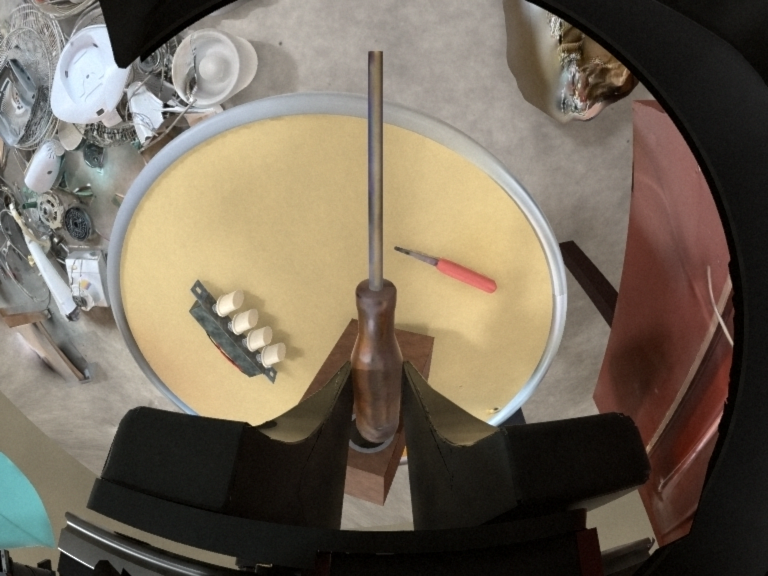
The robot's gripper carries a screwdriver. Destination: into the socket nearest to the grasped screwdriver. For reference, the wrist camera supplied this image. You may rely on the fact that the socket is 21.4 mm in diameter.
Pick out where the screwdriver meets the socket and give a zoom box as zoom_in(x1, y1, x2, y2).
zoom_in(280, 300, 480, 500)
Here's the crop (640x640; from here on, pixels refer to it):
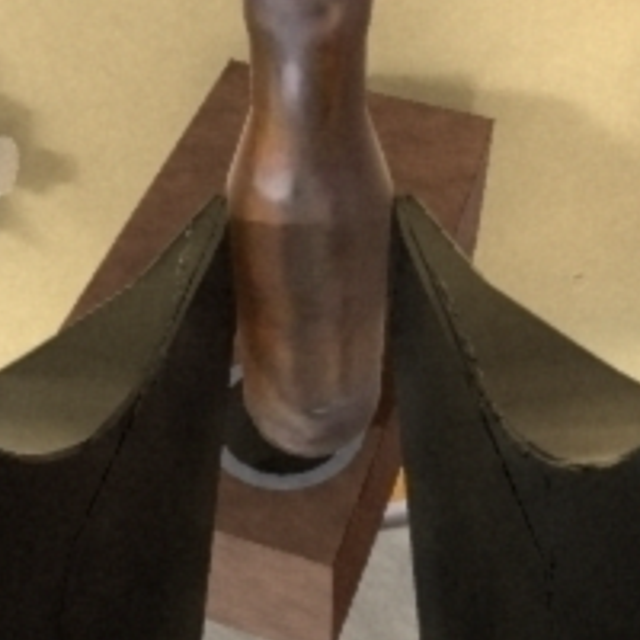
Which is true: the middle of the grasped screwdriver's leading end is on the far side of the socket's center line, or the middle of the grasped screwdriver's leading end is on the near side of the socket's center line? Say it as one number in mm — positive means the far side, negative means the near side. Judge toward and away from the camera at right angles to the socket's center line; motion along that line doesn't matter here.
-2.1
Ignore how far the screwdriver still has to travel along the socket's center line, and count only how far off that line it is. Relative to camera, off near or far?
Near
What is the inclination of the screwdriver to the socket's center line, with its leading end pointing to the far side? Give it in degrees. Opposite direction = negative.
-2
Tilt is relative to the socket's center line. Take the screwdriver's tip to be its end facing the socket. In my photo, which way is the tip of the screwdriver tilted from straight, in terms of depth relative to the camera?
Toward the camera
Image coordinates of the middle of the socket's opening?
(283, 418)
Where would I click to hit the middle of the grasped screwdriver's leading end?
(311, 413)
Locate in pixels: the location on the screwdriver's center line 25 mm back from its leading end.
(310, 315)
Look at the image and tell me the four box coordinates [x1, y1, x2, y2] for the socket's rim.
[217, 365, 350, 475]
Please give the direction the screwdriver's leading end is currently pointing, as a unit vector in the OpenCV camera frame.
[-0.01, 0.84, 0.54]
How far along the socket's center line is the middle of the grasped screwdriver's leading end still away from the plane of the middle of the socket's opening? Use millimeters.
4.9 mm
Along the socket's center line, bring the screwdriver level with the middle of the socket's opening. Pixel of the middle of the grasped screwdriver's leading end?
(312, 428)
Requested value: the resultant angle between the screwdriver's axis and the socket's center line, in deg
2
